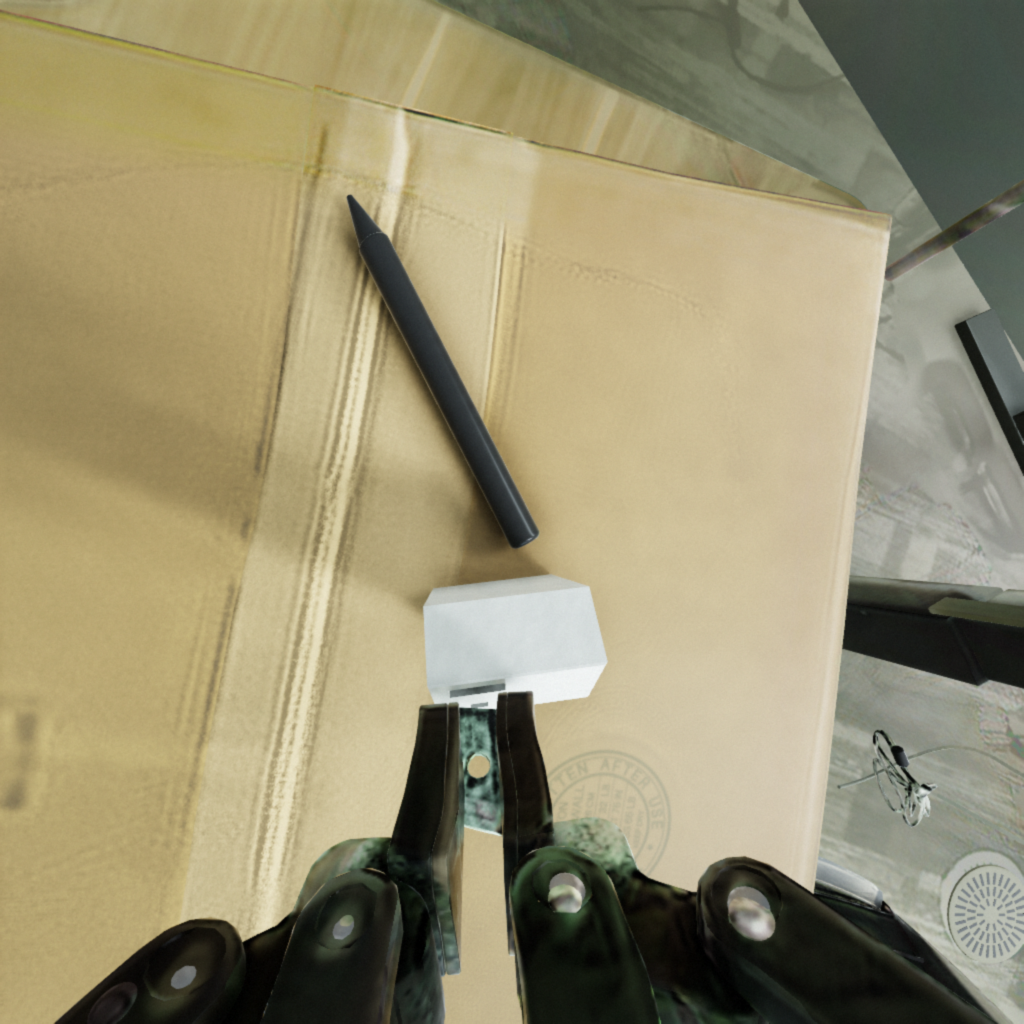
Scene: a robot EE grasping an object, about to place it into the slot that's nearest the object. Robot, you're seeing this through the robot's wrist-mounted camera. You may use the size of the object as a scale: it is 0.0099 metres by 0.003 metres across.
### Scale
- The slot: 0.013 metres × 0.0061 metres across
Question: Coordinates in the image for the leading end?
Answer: (476, 706)
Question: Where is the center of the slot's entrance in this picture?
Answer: (477, 690)
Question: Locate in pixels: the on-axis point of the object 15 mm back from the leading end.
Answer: (479, 779)
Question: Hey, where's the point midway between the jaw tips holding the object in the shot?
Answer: (476, 734)
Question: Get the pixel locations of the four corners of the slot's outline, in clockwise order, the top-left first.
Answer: (447, 690), (506, 682), (505, 690), (449, 697)
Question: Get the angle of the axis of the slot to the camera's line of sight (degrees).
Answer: 75
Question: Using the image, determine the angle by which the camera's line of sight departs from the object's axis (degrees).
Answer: 72
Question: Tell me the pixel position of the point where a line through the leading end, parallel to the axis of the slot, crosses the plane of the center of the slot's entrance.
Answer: (475, 693)
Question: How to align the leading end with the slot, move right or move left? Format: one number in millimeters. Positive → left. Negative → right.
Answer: -1
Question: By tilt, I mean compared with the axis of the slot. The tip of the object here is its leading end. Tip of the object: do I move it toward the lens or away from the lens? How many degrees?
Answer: Toward the lens, 5°
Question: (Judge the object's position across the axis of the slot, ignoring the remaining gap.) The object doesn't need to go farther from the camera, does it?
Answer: No, it doesn't.
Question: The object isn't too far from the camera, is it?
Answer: Yes, it is.
